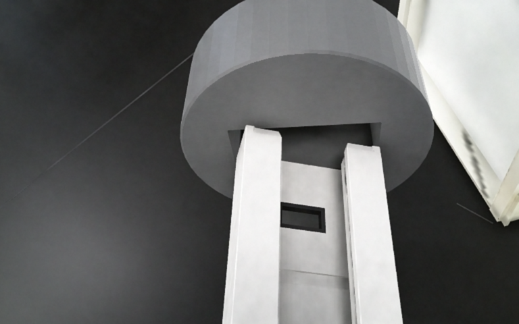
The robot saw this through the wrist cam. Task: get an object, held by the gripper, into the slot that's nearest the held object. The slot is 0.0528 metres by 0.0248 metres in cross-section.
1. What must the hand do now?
Twist the object 18.1 degrees counterclockwise, as seen from its tail end. Then push it straight in.

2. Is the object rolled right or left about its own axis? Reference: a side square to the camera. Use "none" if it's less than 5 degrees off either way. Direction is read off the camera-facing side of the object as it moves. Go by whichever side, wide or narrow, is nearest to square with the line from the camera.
right

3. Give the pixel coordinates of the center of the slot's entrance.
[304, 149]

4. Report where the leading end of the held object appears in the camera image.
[306, 152]

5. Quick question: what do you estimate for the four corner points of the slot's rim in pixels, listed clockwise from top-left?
[227, 130], [381, 122], [376, 166], [237, 172]

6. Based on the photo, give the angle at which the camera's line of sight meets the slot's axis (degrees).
50.9

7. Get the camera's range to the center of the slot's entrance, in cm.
17.7 cm

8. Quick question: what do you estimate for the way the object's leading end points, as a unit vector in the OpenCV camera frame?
[0.04, -0.81, 0.58]

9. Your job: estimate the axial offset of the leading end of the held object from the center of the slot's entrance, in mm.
1

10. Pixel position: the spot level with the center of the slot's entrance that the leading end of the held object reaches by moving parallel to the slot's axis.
[306, 149]
